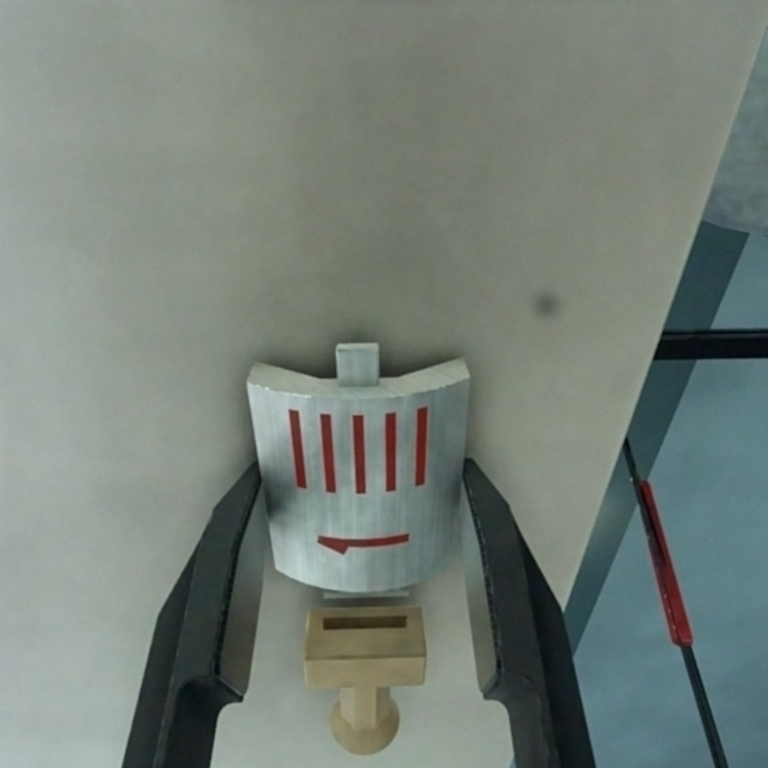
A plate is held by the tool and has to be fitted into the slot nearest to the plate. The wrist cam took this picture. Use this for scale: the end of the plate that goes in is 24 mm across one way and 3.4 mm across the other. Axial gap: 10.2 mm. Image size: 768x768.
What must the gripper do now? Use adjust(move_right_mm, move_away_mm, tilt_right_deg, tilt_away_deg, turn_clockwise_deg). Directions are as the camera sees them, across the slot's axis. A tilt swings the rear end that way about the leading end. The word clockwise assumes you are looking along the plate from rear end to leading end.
adjust(-0.4, -1.9, 2, 1, -1)
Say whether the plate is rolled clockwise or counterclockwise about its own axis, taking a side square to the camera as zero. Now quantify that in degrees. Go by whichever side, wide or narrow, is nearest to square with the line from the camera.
1.9 degrees clockwise
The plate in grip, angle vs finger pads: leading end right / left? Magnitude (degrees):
0.3 degrees left
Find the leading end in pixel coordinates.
(366, 592)
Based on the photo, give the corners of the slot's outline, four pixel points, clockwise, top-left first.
(323, 617), (405, 615), (406, 627), (322, 629)
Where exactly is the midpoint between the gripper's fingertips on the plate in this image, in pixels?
(363, 463)
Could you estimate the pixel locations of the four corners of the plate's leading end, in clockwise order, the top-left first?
(324, 588), (408, 586), (408, 596), (323, 598)
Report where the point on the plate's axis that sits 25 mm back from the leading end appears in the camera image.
(364, 528)
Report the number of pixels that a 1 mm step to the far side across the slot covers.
3.0
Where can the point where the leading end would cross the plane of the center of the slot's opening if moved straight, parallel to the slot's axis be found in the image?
(366, 616)
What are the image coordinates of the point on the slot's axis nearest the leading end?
(365, 598)
